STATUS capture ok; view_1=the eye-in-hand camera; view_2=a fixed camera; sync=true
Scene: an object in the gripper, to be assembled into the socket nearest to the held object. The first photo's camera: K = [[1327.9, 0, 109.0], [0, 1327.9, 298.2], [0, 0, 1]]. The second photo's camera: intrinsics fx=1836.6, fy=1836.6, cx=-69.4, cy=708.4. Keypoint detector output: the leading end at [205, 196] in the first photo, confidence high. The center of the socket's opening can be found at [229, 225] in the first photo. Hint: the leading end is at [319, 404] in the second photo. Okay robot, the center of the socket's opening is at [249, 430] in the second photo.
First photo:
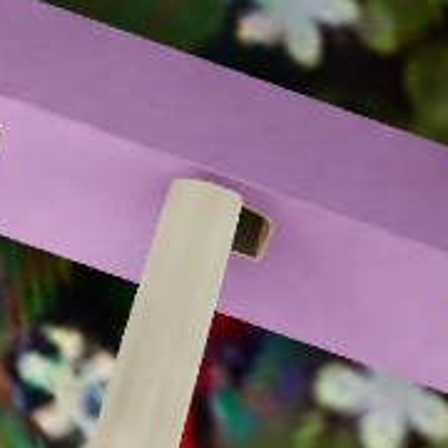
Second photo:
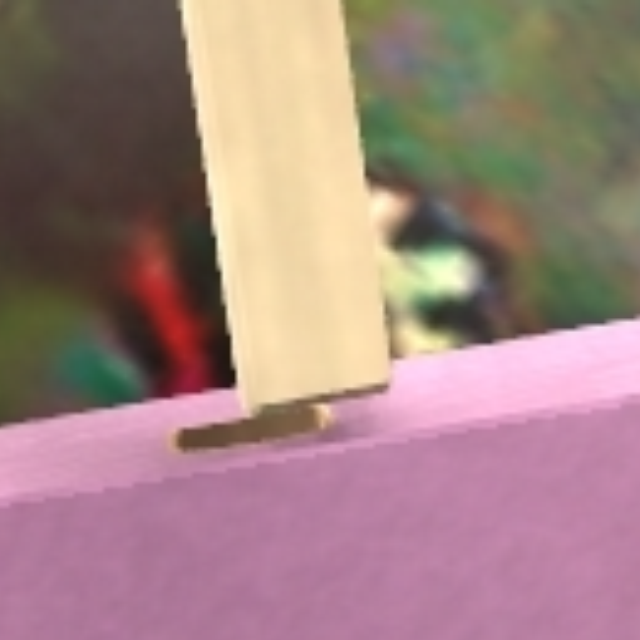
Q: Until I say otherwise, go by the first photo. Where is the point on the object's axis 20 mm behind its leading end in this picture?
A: [174, 309]

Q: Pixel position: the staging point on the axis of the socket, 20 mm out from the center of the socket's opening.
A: [208, 315]

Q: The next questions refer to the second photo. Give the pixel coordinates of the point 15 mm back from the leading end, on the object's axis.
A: [284, 177]

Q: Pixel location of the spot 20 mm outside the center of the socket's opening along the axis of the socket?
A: [209, 138]

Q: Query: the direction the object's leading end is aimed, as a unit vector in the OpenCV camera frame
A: [0.18, 0.97, 0.15]

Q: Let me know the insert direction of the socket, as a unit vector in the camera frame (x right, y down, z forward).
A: [0.19, 0.92, 0.35]

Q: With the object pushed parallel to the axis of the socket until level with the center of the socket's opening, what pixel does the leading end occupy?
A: [322, 435]

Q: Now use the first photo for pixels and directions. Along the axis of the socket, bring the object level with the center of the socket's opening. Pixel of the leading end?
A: [208, 187]

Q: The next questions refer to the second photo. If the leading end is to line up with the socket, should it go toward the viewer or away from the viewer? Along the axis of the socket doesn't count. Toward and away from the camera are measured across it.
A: away

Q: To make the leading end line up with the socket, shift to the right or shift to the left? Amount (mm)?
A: 4.8 mm left

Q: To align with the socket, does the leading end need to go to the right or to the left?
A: left

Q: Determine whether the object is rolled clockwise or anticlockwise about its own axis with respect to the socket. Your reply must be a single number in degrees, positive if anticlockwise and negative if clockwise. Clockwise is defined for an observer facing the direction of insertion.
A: 6

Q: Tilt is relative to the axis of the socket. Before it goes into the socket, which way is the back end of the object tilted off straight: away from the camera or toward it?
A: The back end is tilted 12° away from the camera.
